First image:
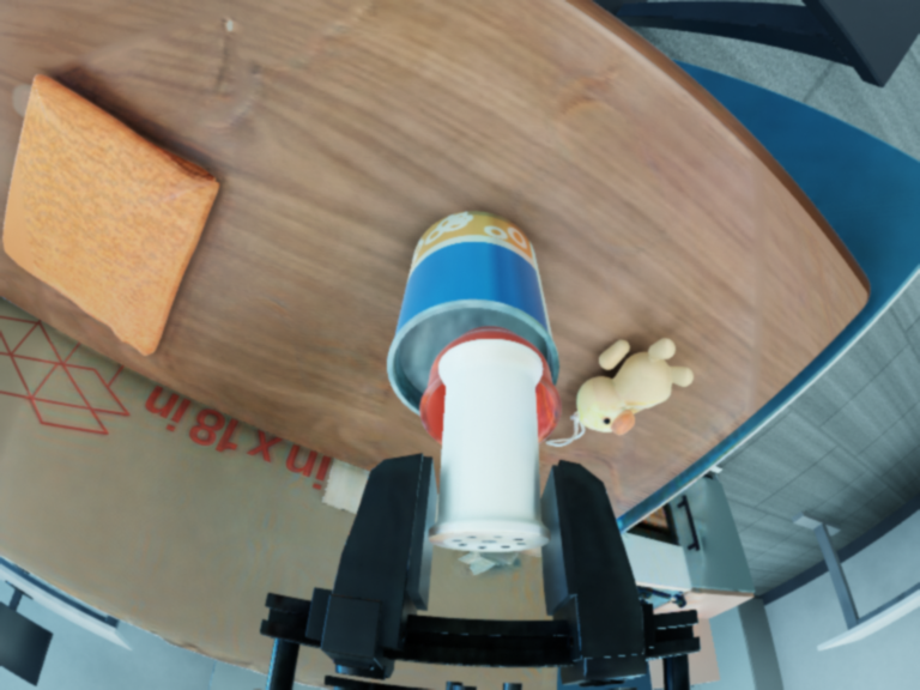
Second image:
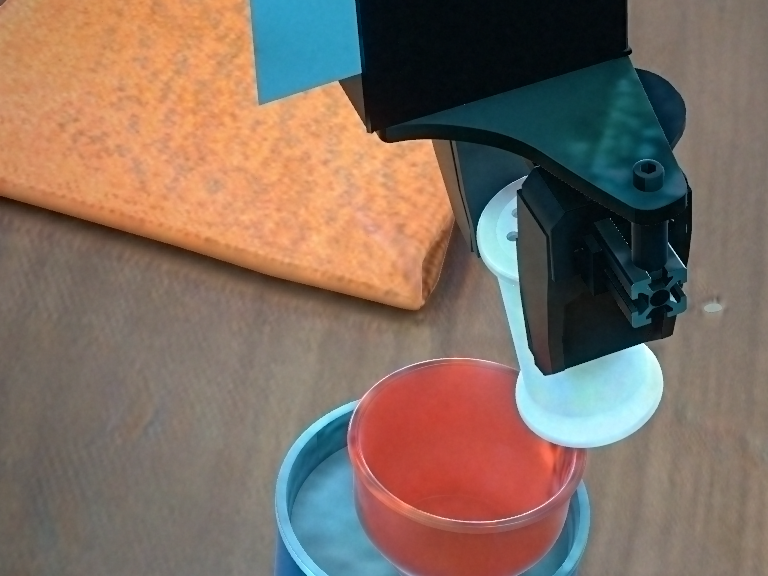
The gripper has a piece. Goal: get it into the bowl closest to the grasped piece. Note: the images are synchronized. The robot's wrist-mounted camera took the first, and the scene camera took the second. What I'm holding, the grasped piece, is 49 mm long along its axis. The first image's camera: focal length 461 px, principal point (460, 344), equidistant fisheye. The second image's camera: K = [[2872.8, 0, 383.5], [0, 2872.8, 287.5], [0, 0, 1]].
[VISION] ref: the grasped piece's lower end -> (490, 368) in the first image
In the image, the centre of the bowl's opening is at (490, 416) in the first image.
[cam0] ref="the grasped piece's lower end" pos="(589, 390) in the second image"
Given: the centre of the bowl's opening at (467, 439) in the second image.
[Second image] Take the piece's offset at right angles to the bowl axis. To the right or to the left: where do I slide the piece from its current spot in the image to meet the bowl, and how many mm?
To the left, 22.2 mm
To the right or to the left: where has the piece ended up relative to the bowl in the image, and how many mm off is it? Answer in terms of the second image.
To the right, 22.2 mm
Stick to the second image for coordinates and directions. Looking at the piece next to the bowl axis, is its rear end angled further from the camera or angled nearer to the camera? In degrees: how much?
8° nearer
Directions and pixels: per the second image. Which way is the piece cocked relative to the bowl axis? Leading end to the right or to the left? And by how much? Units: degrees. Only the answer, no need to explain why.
14° right
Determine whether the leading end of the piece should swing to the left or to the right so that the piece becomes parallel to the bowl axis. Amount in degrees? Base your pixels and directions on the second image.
14° left
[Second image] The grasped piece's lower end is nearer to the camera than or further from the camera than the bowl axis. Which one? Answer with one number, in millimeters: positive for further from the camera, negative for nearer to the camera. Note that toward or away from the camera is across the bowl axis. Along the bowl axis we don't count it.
13.9
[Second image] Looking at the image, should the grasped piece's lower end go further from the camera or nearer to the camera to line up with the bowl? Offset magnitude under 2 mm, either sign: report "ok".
Nearer
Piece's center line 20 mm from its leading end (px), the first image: (490, 433)
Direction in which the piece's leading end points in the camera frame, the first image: [0.04, -0.82, 0.56]
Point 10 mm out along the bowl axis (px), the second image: (472, 403)
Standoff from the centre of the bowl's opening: 4.9 mm
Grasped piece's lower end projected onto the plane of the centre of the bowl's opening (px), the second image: (586, 407)
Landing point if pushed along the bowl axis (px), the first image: (490, 356)
